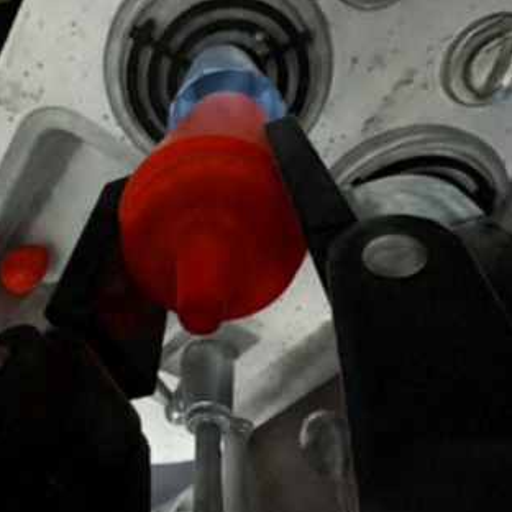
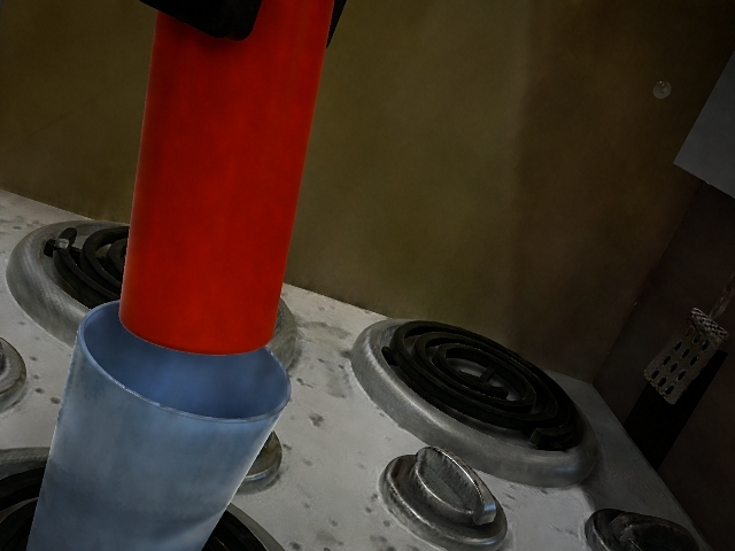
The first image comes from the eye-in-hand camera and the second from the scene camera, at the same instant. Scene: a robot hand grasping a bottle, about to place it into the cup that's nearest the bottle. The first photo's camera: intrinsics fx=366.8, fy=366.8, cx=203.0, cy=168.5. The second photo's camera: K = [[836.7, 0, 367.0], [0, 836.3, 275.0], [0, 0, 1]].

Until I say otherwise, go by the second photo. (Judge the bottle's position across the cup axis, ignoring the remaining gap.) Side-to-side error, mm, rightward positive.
-0.6 mm
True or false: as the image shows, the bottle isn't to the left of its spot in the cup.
False
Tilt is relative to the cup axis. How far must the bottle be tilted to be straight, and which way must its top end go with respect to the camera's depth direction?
6 degrees, top end toward the camera
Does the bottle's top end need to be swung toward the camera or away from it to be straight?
The top end needs to be swung toward the camera.
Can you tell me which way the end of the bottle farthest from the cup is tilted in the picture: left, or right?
Left
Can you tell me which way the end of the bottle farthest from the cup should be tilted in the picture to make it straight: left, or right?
Right
